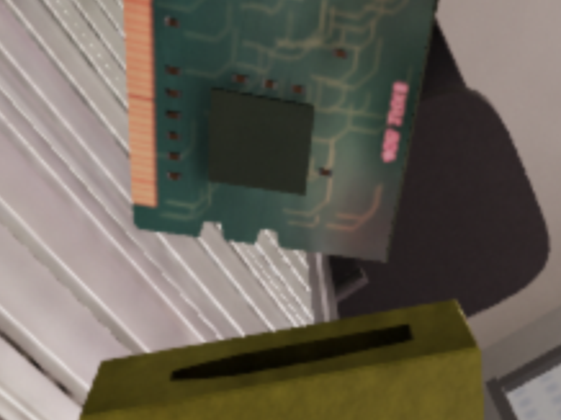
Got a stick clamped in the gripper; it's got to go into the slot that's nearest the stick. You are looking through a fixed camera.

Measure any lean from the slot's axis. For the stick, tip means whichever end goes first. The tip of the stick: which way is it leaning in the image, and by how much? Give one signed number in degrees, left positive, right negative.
18°
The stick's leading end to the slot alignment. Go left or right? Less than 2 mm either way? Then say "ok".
ok
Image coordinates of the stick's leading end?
(265, 244)
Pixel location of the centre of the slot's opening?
(292, 354)
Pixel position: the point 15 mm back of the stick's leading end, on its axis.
(275, 110)
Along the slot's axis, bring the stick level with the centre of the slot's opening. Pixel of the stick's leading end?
(291, 352)
